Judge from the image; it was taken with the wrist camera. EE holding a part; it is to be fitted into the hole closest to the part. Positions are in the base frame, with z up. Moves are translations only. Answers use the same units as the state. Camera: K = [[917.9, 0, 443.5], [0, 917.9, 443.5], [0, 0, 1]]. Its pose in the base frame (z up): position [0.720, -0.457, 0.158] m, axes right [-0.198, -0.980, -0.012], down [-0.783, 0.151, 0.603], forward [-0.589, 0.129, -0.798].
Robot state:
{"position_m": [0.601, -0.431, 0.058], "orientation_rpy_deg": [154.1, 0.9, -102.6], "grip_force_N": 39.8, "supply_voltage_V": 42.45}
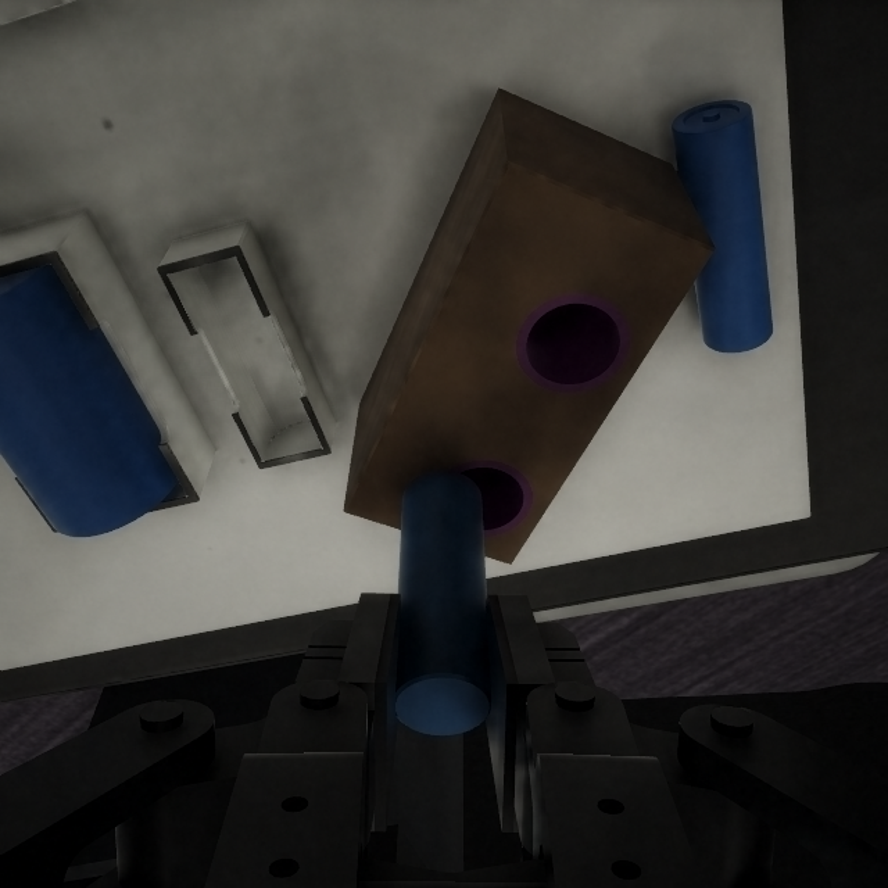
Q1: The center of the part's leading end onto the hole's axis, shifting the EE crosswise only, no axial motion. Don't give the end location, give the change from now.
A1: [-0.003, -0.008, 0.000]
